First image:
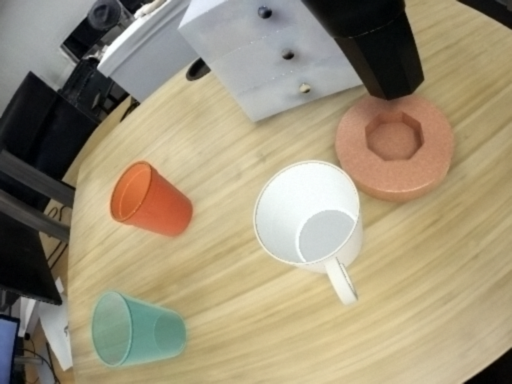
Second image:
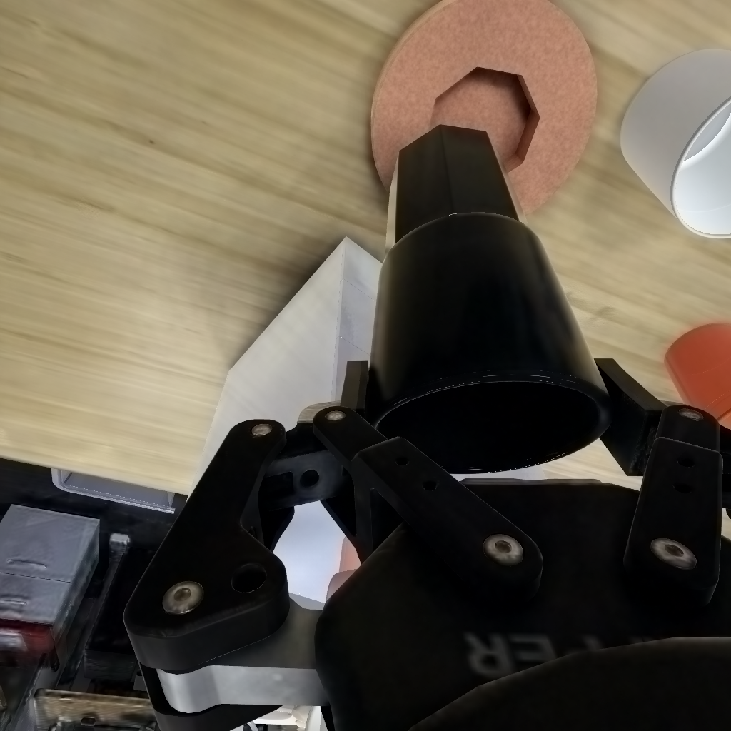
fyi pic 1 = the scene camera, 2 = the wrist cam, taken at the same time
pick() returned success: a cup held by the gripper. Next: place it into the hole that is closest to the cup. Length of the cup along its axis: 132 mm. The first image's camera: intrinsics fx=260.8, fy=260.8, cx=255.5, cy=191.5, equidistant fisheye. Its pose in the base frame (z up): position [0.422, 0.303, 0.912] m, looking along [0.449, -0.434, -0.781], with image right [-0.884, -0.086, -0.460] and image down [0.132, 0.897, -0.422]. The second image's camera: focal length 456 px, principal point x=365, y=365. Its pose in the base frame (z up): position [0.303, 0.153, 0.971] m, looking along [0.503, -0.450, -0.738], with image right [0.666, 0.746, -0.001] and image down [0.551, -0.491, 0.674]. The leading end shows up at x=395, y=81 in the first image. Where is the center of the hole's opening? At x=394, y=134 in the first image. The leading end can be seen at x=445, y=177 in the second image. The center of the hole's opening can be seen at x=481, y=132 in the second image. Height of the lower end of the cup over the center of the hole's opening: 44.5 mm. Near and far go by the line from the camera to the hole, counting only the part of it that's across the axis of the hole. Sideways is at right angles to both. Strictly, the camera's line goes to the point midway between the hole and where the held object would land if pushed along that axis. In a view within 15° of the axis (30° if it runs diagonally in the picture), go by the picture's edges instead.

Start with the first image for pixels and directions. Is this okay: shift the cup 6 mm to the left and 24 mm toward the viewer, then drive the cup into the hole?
Not yet. Tilt the cup's tail end 13° to the right and 9° toward the viewer, pivoting on its leading end. Then make that move, and guide it straight in.
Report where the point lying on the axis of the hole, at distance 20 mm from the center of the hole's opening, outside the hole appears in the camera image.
x=393, y=120
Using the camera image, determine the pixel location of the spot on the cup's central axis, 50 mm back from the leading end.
x=373, y=31
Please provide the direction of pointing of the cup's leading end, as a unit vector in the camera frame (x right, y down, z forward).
[0.61, 0.54, 0.58]
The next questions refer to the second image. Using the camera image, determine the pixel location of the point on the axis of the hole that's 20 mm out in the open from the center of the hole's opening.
x=488, y=144
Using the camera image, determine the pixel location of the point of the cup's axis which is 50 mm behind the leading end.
x=456, y=253
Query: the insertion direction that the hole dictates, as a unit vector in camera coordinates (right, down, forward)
[0.00, -0.67, 0.74]
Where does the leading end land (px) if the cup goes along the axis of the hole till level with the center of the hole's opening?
x=435, y=147
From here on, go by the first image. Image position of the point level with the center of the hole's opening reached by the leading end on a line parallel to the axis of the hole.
x=398, y=114
